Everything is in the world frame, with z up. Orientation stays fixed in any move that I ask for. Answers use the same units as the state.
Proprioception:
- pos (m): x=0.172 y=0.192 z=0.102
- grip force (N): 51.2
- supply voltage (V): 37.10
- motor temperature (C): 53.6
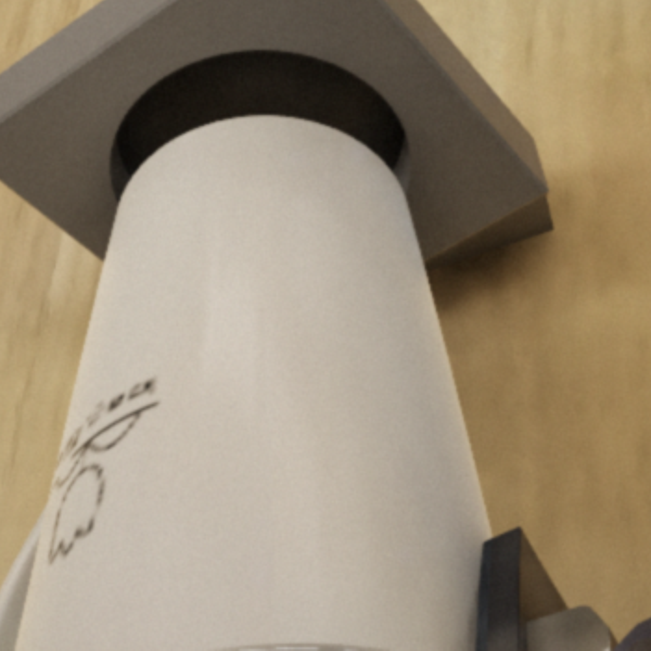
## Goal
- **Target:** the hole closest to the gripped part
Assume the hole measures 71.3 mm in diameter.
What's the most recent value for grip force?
51.2 N

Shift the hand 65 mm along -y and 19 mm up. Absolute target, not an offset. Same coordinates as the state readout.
x=0.172 y=0.127 z=0.121
